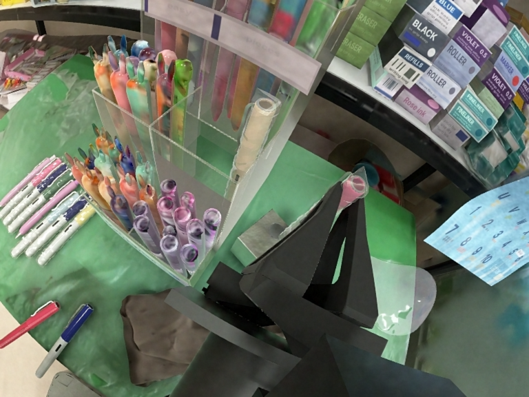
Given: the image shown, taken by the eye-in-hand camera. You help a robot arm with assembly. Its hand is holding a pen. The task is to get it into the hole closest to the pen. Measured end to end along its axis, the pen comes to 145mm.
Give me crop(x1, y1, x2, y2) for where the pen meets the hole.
crop(210, 200, 310, 300)
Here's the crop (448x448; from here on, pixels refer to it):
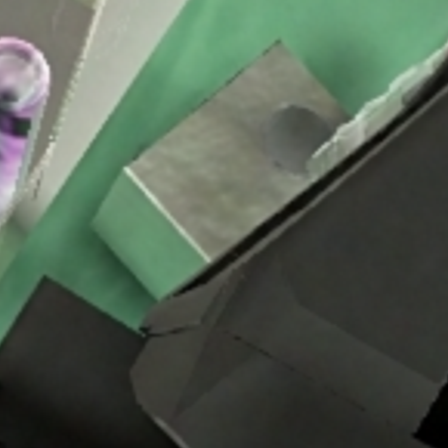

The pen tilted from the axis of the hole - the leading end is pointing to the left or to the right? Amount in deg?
right, 3 deg

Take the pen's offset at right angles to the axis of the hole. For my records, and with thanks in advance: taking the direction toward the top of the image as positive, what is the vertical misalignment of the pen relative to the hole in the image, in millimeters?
-8 mm
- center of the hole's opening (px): x=299, y=140
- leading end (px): x=338, y=173
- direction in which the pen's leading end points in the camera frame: [-0.22, 0.37, 0.90]
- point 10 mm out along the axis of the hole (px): x=312, y=126
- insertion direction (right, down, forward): [-0.27, 0.43, 0.86]
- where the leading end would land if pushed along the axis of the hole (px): x=337, y=174
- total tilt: 5 deg
